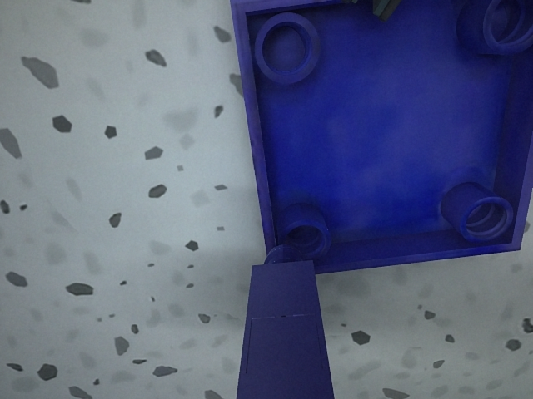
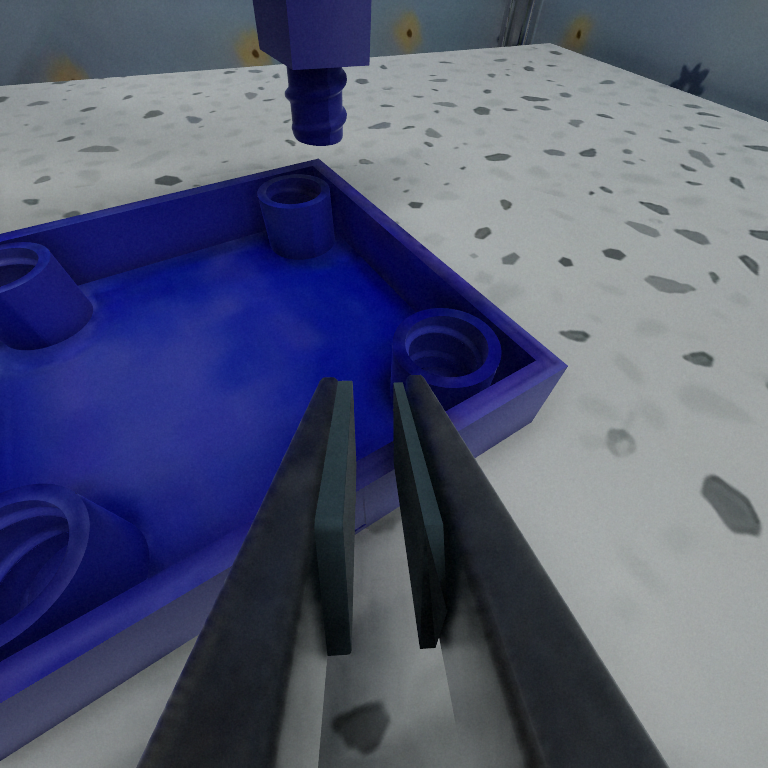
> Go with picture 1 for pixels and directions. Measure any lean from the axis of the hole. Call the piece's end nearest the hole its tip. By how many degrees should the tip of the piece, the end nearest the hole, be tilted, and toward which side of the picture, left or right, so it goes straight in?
3° to the left
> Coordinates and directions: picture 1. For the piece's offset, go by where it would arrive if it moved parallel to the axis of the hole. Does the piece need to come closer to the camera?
No.
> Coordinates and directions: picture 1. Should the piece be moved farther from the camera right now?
Yes
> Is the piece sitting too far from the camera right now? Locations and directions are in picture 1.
No
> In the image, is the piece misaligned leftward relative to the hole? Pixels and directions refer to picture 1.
Yes
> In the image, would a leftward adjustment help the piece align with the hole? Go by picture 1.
No
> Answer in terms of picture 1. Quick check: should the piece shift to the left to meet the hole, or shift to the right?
It should shift to the right.
